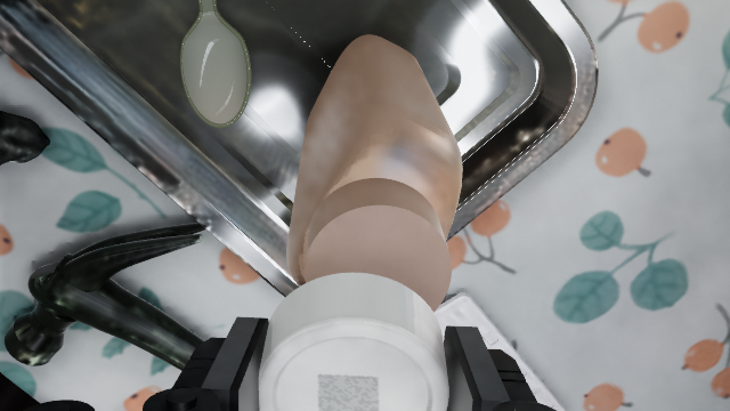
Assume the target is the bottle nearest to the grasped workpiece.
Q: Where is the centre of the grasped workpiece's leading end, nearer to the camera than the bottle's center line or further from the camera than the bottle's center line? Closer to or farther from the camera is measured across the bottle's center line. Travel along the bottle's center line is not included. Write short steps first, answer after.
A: Leading end at (353, 346), bottle at (378, 273)
Gap along the axis ≈ 16.3 mm
Pushed straight on, it lands at (352, 309)
Its miss has a component of 33.9 px further from the camera
Scale that way ≈ 3.46 px/mm
Offset = 33.9 / 3.46 = 9.8 mm
So: further
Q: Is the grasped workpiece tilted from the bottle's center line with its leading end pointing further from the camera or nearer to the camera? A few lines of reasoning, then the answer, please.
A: If it were straight, the grasped workpiece would be seen about 35° from end-on
It's seen about 39° from end-on
Its back end leans 39 - 35 = 4° further from the camera, so its leading end points nearer to the camera
So: nearer
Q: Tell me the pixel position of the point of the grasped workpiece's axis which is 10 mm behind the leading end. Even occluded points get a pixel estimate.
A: (353, 375)
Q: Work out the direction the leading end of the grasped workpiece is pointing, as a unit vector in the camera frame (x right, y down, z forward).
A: [0.00, -0.45, 0.89]
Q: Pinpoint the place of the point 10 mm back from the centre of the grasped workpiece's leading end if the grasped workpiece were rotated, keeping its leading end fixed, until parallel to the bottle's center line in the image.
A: (354, 373)
